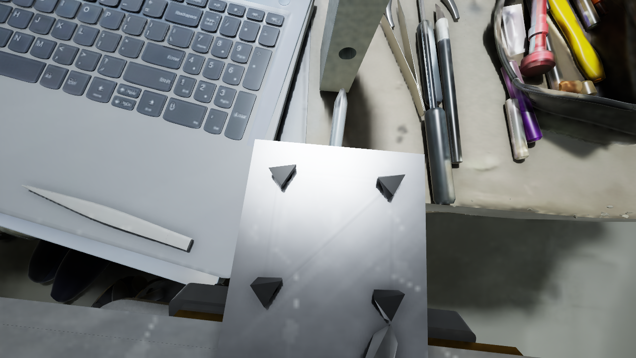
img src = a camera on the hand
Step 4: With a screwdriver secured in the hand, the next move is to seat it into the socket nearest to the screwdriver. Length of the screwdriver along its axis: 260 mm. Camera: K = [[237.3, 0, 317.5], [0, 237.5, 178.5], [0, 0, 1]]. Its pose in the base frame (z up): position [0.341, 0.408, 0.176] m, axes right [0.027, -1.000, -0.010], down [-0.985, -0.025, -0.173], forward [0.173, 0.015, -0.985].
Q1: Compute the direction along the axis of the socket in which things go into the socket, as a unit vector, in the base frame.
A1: [1.00, 0.01, 0.00]

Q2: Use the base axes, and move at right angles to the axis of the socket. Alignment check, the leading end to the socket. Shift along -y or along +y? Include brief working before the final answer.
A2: Move right ≈ 2.6 mm, along [0.01, -0.99, 0.10]
Move farther from the camera ≈ 0.4 mm, along [0.00, -0.10, -0.99]
y: 2.6 × -0.99 + 0.4 × -0.1 = -2.6 mm
So: -y

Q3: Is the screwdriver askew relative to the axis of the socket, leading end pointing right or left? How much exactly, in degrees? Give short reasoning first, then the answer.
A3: Leading end at [343, 88]
30 mm back along its center line: [336, 137]
If it were straight, that would be at [342, 135]
The difference has a component of 6.6 px left
At about 1.72 px/mm, that's 6.6 / 1.72 = 3.8 mm
Its rear end leans asin(3.8 / 30) = 7° that way, so its leading end points right
So: 7° right

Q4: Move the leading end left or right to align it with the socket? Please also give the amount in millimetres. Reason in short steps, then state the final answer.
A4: Leading end at [343, 88], socket at [347, 53]
Gap along the axis ≈ 23.0 mm
Pushed straight in, it lands at [343, 53]
Its miss has a component of 4.3 px left
Scale that way ≈ 1.64 px/mm
Offset = 4.3 / 1.64 = 2.6 mm
So: 2.6 mm right

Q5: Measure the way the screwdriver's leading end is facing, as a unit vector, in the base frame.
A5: [0.99, -0.11, 0.11]

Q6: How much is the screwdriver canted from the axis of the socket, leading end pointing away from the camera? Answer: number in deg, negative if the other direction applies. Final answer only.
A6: -6

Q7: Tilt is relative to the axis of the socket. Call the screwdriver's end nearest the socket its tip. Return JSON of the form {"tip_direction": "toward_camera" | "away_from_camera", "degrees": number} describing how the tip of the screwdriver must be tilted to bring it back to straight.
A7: {"tip_direction": "away_from_camera", "degrees": 6}

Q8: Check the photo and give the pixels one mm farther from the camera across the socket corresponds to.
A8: 1.1

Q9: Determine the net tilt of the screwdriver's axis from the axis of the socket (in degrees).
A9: 9

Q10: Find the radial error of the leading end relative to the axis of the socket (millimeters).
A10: 2.6
